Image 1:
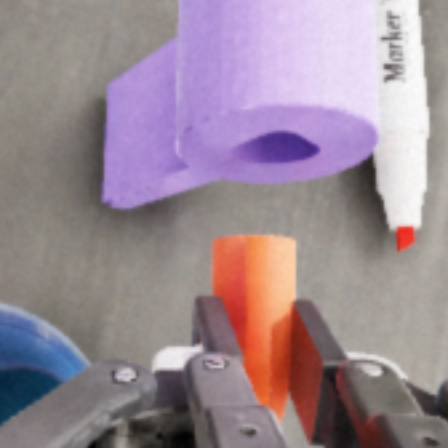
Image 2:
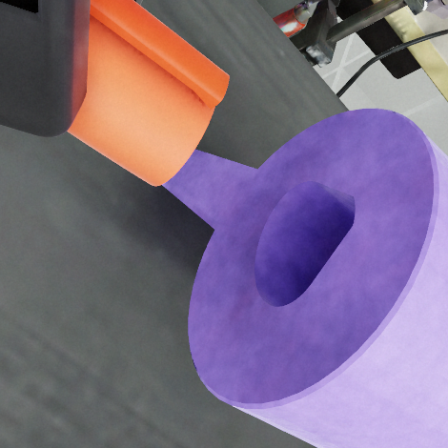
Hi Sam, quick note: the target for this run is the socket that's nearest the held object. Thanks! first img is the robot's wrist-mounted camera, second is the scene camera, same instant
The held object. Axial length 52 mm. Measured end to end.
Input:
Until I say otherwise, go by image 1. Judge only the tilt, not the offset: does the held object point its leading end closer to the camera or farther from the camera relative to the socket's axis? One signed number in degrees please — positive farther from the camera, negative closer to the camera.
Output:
-3.1
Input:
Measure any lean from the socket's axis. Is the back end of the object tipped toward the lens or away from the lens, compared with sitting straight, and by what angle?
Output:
Away from the lens, 3.1°
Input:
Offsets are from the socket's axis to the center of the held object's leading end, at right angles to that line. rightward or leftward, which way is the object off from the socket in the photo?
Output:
leftward
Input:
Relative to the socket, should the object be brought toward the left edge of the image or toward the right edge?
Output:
It should be brought toward the right edge.
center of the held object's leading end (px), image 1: [254, 240]
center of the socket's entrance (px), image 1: [274, 150]
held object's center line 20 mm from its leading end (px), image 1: [253, 312]
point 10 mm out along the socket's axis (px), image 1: [275, 183]
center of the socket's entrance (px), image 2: [297, 237]
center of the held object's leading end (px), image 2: [187, 126]
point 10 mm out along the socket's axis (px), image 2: [256, 207]
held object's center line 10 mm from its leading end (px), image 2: [135, 90]
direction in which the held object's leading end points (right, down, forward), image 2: [0.70, 0.56, 0.45]
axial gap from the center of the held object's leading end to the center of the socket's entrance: 26 mm
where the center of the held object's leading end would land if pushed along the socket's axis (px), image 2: [298, 211]
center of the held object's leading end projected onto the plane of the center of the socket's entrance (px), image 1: [254, 150]
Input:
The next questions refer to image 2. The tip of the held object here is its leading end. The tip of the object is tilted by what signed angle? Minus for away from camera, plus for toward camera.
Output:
+2.4°
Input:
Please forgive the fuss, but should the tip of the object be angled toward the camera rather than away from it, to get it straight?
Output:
No
